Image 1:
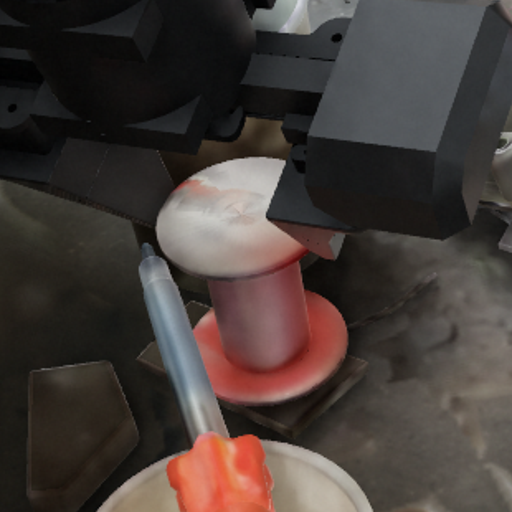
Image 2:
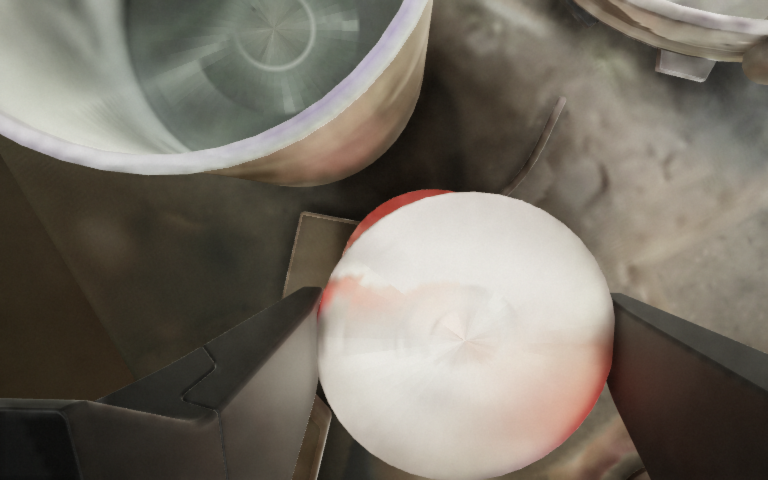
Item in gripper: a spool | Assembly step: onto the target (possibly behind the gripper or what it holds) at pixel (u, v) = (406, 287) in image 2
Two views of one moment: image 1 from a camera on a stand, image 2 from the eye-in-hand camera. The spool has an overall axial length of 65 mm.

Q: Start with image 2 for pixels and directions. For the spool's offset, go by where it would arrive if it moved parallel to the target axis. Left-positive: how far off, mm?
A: -7.1 mm

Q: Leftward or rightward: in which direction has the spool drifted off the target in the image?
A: Rightward

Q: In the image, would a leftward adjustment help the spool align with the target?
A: Yes

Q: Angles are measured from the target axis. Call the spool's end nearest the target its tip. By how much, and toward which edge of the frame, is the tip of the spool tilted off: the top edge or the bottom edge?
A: 2° toward the top edge

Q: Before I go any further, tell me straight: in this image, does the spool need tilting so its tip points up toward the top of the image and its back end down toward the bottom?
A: No

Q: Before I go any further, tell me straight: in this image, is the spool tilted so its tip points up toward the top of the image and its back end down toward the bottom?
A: Yes

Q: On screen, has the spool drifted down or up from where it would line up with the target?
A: Up
